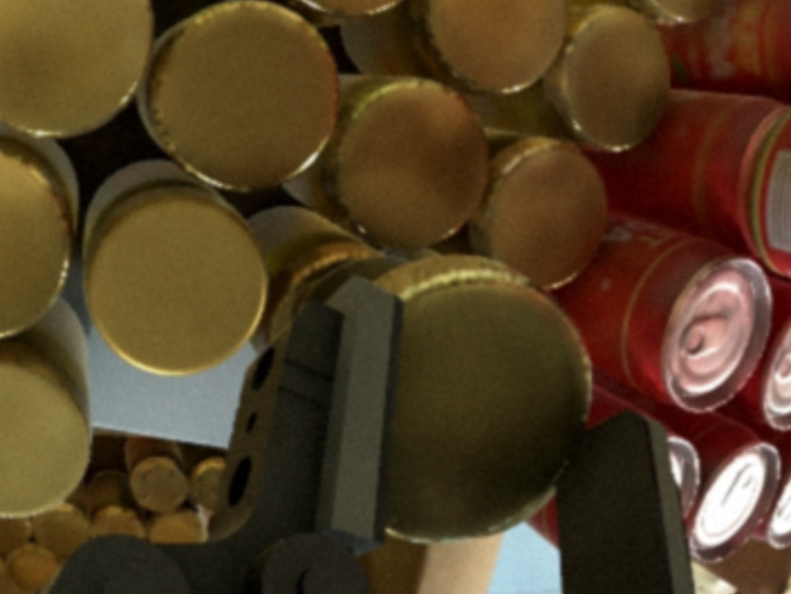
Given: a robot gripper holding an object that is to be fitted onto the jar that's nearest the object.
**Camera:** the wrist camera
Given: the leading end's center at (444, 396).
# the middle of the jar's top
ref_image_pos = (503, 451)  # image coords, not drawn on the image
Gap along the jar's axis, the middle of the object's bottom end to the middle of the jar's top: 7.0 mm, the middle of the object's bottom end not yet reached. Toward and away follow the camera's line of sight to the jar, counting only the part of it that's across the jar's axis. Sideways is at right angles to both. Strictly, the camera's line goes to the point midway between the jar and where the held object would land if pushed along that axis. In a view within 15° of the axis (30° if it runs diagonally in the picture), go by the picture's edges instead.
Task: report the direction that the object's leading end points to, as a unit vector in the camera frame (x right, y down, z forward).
[-0.43, -0.13, 0.89]
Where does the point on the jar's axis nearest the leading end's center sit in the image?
(522, 467)
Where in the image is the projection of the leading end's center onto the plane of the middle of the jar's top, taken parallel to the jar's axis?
(426, 381)
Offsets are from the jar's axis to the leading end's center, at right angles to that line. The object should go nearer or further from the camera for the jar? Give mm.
Further, 27.0 mm.
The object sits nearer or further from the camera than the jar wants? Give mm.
Nearer, 27.0 mm.
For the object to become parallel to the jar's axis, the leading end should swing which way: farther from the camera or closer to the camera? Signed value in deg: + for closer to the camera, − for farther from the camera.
+6
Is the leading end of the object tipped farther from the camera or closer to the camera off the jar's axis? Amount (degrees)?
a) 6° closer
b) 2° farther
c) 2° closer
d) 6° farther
d
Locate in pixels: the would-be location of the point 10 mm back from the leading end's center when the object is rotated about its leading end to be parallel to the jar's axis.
(472, 419)
